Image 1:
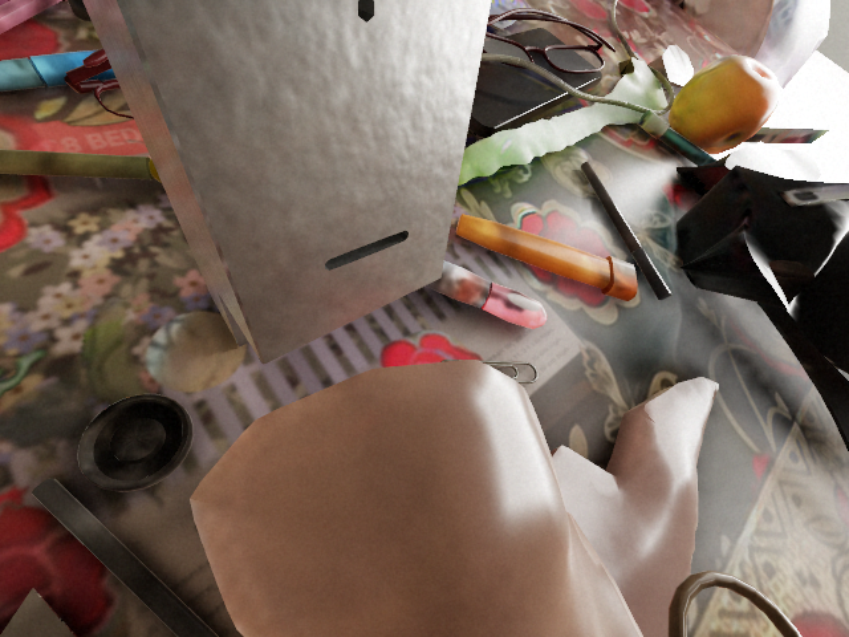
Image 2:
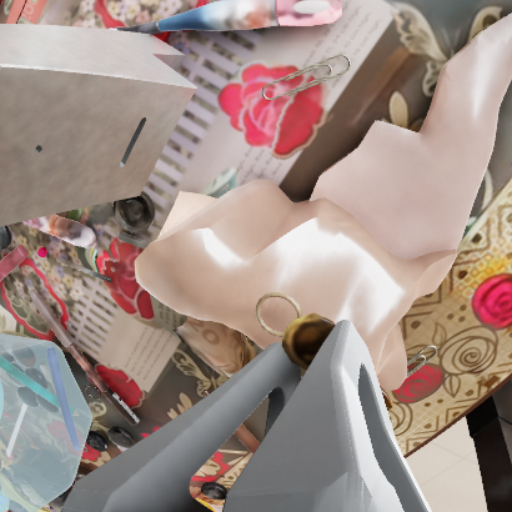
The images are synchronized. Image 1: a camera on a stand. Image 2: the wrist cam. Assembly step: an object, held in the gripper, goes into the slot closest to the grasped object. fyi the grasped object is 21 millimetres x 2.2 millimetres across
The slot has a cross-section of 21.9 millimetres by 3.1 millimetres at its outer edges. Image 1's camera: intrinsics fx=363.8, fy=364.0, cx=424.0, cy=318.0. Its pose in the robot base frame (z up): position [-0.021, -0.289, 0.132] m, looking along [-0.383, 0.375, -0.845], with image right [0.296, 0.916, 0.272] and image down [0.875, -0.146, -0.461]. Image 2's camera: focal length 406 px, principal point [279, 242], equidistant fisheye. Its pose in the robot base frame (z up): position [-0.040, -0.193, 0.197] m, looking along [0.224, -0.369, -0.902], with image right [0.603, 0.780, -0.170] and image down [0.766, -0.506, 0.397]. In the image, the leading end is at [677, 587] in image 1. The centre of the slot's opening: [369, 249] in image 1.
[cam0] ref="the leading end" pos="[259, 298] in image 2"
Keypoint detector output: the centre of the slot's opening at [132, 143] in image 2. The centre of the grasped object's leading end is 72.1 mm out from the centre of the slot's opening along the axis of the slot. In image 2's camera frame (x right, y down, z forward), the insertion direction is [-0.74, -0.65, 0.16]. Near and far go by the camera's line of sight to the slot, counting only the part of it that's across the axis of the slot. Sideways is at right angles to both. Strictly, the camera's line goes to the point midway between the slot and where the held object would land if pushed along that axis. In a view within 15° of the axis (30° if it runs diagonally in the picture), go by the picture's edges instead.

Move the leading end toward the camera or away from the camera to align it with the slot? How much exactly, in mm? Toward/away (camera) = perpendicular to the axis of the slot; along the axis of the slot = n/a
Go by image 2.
Away, 0.2 mm
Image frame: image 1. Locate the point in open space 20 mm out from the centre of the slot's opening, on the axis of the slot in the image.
[426, 303]
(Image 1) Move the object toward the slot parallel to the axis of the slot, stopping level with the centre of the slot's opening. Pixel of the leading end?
[336, 242]
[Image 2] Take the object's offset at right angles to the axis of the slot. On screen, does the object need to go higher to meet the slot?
Yes
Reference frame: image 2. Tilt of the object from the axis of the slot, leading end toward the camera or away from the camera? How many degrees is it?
Toward, 4°
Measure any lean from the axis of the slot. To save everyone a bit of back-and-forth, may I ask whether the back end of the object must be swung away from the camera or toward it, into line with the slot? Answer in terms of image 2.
Toward
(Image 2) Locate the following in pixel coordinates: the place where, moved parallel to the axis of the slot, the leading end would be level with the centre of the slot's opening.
[115, 161]
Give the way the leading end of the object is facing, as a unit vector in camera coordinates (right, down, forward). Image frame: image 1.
[-0.61, -0.67, 0.42]
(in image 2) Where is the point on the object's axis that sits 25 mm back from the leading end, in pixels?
[320, 350]
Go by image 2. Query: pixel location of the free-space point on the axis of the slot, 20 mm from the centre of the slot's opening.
[167, 175]
